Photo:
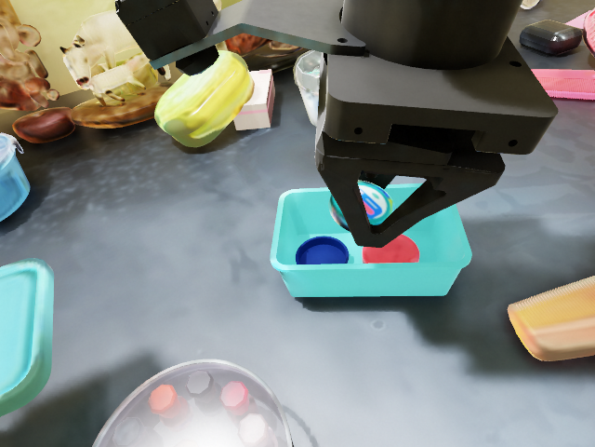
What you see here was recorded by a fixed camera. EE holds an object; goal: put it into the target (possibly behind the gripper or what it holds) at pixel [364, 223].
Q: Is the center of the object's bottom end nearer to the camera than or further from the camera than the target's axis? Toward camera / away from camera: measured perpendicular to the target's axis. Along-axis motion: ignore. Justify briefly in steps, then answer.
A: Lower end at (360, 210), target at (364, 223)
Gap along the axis ≈ 15.9 mm
Pushed straight in, it lands at (360, 230)
Its miss has a component of 7.0 px nearer to the camera
Scale that way ≈ 1.22 px/mm
Offset = 7.0 / 1.22 = 5.7 mm
Answer: Nearer
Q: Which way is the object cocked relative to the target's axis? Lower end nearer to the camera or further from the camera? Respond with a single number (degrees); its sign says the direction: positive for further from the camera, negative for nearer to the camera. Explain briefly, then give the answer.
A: Lower end at (360, 210)
10 mm back along its center line: (365, 197)
If it were straight, that would be at (360, 196)
The difference has a component of 0.6 px nearer to the camera
At about 1.24 px/mm, that's 0.6 / 1.24 = 0.5 mm
Its rear end leans asin(0.5 / 10) = 3° that way, so its lower end points further from the camera
Answer: 3
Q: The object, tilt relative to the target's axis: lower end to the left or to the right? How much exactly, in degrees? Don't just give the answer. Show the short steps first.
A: Lower end at (360, 210)
10 mm back along its center line: (365, 197)
If it were straight, that would be at (360, 196)
The difference has a component of 5.2 px to the right
At about 1.91 px/mm, that's 5.2 / 1.91 = 2.7 mm
Its rear end leans asin(2.7 / 10) = 16° that way, so its lower end points to the left
Answer: 16 deg left
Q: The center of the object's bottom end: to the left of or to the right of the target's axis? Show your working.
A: Lower end at (360, 210), target at (364, 223)
Gap along the axis ≈ 15.9 mm
Pushed straight in, it lands at (360, 230)
Its miss has a component of 4.0 px to the left
Scale that way ≈ 1.74 px/mm
Offset = 4.0 / 1.74 = 2.3 mm
Answer: Left
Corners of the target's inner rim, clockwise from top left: (285, 193), (443, 185), (467, 261), (274, 265)
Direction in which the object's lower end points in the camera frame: [-0.15, 0.65, 0.75]
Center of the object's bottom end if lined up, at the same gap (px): (365, 203)
